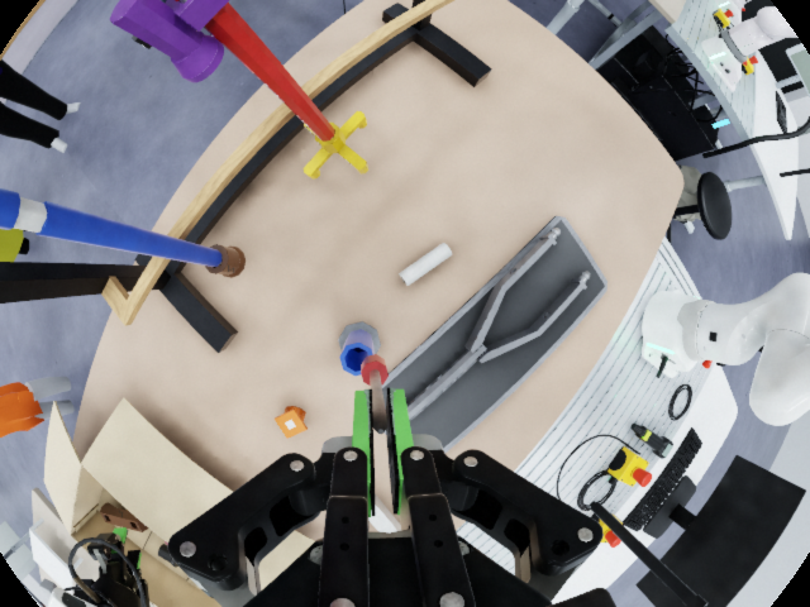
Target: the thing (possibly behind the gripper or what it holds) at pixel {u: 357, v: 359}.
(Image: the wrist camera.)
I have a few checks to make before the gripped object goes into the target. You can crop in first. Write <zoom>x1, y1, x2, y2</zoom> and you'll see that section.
<zoom>300, 290, 430, 420</zoom>
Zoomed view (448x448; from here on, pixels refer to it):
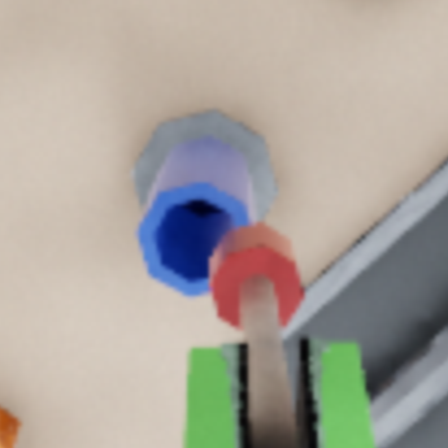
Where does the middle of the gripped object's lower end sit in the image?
(254, 264)
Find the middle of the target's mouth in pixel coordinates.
(196, 240)
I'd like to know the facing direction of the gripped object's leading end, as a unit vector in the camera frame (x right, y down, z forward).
[-0.12, -0.07, 0.99]
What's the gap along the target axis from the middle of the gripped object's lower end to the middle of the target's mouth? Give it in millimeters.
Can't tell exactly when looking along the axis: about 25 to 56 mm. A side view would settle it.
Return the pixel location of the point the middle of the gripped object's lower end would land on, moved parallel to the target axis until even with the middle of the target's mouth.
(251, 212)
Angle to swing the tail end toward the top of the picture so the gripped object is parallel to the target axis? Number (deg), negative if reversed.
0
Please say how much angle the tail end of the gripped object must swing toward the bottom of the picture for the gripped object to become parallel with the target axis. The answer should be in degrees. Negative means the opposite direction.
0
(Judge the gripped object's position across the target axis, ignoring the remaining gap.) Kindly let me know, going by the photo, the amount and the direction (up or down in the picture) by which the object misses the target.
Up, 7.3 mm
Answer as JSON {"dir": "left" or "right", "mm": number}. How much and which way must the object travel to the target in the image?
{"dir": "left", "mm": 14.6}
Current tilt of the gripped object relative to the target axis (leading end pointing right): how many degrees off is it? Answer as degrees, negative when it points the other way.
0
